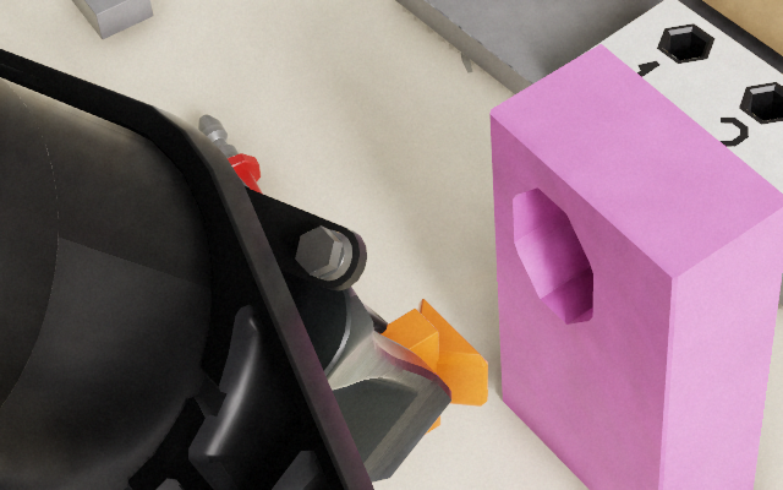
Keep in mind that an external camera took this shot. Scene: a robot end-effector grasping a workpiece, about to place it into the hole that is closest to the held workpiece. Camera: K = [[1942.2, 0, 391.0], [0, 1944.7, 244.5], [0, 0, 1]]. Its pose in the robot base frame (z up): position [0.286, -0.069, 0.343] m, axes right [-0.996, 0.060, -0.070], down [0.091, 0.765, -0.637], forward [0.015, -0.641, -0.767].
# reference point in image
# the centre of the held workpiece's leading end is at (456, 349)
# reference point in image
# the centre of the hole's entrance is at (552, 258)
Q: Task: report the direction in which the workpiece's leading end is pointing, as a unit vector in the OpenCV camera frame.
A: [0.80, -0.47, 0.37]
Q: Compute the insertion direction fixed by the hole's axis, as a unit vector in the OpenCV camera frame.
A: [0.80, -0.49, 0.34]
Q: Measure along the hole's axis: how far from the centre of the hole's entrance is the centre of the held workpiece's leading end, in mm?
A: 22.8 mm
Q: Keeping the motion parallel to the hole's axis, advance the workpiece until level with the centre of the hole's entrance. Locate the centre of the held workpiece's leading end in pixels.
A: (553, 287)
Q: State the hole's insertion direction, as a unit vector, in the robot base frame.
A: [-0.84, -0.54, 0.00]
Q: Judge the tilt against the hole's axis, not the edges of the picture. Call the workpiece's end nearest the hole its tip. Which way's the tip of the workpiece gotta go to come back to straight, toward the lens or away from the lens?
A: Toward
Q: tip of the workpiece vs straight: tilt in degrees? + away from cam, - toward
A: +2°
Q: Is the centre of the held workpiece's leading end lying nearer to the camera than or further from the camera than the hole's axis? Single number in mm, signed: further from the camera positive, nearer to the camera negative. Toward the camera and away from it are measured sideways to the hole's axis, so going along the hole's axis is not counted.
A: 7.1
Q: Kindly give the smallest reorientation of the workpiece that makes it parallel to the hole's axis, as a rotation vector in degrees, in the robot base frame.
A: [-1, 2, -1]
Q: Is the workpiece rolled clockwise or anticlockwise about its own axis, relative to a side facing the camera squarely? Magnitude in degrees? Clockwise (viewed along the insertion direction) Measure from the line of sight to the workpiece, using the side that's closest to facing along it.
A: 32° anticlockwise
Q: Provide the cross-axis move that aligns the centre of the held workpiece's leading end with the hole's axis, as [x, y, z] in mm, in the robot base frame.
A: [0.1, -0.1, 8.5]
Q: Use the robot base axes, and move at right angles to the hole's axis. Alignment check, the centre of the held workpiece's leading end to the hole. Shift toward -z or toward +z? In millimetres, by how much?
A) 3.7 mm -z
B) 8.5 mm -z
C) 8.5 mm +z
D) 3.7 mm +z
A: C
